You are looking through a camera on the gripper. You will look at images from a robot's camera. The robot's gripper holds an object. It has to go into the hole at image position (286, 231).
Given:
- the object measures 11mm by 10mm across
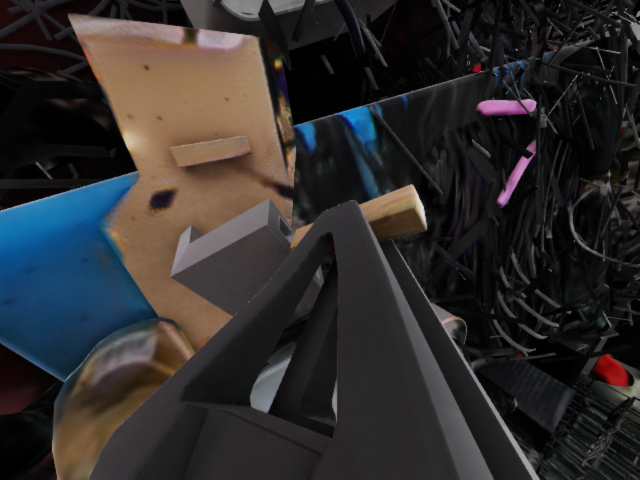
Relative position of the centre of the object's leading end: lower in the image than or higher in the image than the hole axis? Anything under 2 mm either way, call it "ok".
Lower

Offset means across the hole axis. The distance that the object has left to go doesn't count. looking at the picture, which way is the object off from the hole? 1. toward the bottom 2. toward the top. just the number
1

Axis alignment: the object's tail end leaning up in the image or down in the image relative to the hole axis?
Down

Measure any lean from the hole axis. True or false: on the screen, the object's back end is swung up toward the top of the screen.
False

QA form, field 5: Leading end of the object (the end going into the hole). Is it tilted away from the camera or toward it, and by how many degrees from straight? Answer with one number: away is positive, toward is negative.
25.8°

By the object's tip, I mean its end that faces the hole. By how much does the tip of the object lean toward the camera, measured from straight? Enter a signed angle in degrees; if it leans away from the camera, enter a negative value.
-25.8°

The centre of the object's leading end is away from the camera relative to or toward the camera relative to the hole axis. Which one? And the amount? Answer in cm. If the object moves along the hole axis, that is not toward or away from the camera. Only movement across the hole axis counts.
Toward, 0.89 cm
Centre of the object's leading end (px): [301, 245]
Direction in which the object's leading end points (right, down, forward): [-0.78, 0.25, 0.58]
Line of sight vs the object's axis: 49.3°
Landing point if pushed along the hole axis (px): [289, 251]
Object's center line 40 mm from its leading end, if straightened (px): [388, 201]
